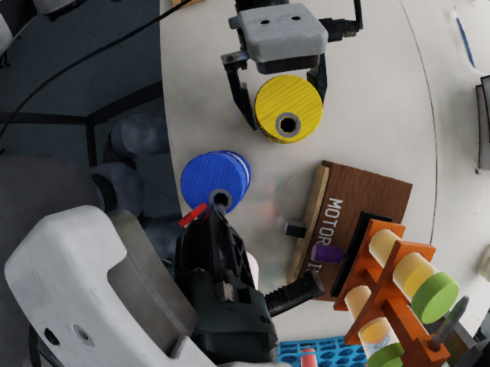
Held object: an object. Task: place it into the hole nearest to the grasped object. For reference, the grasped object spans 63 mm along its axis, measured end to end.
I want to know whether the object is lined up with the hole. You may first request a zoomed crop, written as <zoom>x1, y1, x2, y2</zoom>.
<zoom>170, 150, 270, 250</zoom>
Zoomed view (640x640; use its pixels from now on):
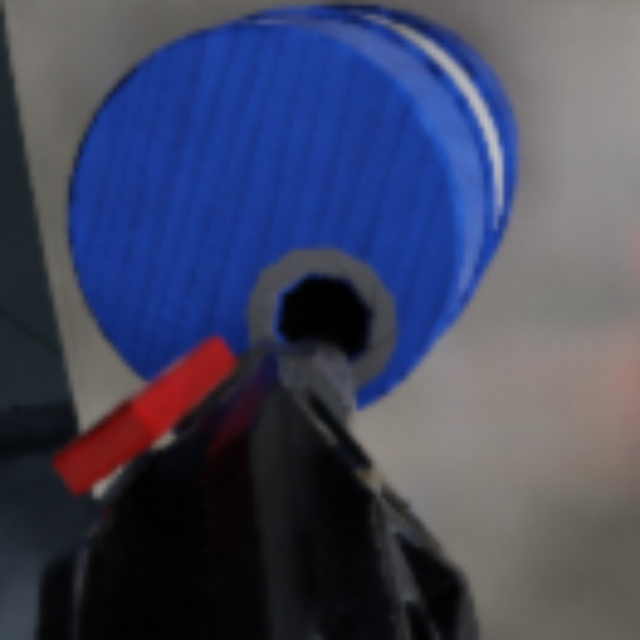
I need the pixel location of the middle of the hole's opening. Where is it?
[321, 323]
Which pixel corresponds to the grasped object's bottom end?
[319, 372]
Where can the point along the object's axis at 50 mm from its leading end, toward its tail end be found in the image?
[210, 496]
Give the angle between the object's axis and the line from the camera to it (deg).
22°
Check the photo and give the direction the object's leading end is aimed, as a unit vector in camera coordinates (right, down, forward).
[0.13, -0.17, 0.98]
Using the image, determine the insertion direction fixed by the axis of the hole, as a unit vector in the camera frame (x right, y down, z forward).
[0.12, -0.17, 0.98]
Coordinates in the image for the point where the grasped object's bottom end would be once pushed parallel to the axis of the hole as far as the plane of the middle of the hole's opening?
[320, 370]
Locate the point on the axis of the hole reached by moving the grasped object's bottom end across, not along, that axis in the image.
[320, 325]
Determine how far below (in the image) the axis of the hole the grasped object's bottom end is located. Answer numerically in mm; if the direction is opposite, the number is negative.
7.1
